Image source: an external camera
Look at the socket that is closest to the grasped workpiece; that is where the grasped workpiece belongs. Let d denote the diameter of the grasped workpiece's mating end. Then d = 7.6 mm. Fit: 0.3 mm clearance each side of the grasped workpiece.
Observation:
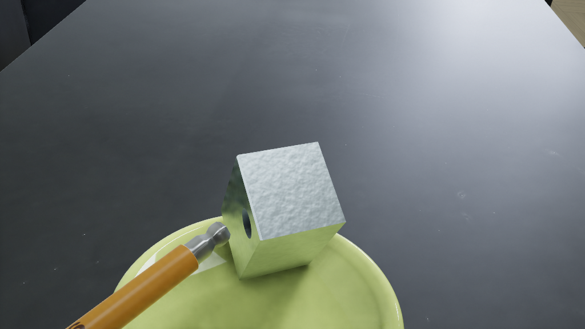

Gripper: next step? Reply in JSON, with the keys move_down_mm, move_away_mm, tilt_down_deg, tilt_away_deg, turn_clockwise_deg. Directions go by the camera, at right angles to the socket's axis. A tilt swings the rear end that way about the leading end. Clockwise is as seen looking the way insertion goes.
{"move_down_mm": -0.4, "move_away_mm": -0.3, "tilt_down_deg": -24, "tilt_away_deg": 13, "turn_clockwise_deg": 0}

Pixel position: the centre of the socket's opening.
[246, 223]

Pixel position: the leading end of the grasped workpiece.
[224, 229]

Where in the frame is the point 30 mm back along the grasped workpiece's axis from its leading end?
[126, 303]

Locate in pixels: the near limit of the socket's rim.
[250, 222]

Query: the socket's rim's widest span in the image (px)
31 px

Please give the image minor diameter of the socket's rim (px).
7 px

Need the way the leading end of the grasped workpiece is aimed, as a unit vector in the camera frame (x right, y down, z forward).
[0.69, -0.51, 0.51]

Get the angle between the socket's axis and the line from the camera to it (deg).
77°

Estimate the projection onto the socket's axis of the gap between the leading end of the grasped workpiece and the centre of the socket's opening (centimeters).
0.59 cm

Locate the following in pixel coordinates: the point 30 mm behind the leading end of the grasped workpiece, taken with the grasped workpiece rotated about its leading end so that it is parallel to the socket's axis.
[103, 254]

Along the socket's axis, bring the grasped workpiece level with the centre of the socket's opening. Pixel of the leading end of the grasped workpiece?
[246, 224]
